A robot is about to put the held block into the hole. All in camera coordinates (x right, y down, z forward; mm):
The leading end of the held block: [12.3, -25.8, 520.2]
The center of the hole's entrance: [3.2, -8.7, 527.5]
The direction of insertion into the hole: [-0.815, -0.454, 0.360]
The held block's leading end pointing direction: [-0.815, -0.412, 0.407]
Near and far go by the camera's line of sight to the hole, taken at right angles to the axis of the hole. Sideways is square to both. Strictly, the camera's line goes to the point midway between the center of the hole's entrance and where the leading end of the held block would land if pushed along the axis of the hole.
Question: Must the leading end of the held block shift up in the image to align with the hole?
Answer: no

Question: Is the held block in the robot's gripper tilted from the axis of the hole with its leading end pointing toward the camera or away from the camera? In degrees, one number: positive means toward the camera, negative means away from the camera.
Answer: -3

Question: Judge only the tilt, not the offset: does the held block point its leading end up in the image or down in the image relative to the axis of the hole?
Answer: down

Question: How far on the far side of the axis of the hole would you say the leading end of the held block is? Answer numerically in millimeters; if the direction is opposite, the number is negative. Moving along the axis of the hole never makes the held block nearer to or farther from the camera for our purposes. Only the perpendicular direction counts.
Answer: -6.1
